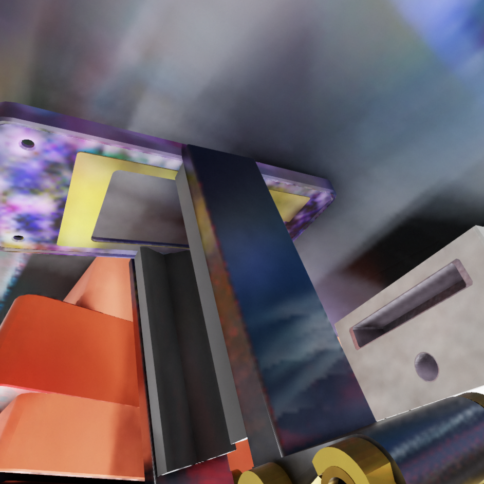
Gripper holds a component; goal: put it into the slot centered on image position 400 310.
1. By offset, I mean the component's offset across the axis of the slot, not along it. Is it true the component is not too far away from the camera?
No
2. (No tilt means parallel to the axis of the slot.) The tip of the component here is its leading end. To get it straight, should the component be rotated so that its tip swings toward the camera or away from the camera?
Toward the camera
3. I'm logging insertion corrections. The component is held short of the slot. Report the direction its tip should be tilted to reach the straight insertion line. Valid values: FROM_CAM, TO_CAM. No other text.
TO_CAM
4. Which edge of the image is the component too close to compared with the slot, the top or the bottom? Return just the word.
top
